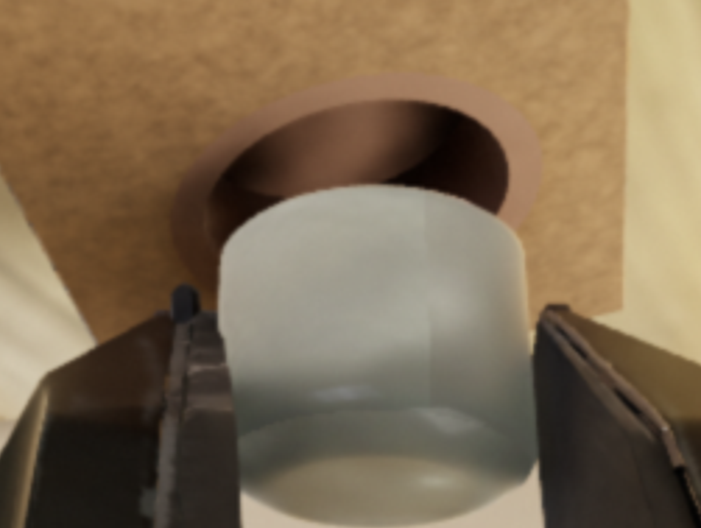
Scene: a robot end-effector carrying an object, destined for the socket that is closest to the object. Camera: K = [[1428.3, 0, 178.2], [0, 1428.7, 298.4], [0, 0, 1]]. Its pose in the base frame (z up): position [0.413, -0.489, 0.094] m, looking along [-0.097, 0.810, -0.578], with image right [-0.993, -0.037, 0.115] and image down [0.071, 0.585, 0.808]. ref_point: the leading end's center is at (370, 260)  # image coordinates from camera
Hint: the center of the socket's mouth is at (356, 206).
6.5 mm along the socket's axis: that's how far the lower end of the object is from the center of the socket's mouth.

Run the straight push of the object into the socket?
No. Swing the object's back end 11° right and 6° closer to the camera, pivoting on its leading end. Move the object 1.8 mm farther from the camera. Then slide it straight in.
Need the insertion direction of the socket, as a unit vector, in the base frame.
[0.00, 0.00, -1.00]
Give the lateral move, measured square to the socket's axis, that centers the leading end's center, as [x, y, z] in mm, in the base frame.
[-0.4, 1.7, 0.0]
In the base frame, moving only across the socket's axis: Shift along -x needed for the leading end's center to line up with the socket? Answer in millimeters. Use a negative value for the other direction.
+0.4
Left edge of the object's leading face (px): (223, 271)
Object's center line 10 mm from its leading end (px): (372, 386)
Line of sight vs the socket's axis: 52°
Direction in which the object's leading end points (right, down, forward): [0.05, -0.89, 0.46]
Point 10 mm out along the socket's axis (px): (382, 313)
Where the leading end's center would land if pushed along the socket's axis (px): (353, 192)
